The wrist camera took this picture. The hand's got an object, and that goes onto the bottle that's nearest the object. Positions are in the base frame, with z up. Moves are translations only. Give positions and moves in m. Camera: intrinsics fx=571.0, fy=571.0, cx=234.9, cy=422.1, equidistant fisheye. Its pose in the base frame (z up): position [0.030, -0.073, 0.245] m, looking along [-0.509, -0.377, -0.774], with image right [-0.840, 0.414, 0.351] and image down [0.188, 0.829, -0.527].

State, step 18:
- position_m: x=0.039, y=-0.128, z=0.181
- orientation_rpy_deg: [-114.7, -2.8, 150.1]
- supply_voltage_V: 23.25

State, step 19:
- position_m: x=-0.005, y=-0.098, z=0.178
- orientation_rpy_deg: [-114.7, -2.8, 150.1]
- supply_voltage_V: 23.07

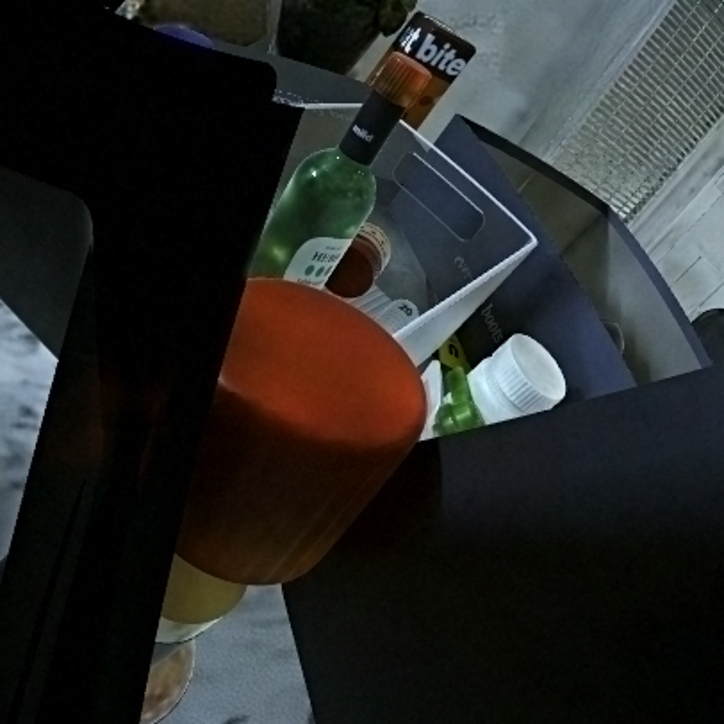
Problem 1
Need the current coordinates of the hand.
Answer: x=-0.005, y=-0.098, z=0.178
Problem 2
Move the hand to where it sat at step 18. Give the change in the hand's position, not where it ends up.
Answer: x=0.044, y=-0.030, z=0.003
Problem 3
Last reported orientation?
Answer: [-114.7, -2.8, 150.1]
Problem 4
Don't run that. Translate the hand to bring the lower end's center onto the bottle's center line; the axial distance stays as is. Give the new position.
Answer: x=-0.007, y=-0.098, z=0.178
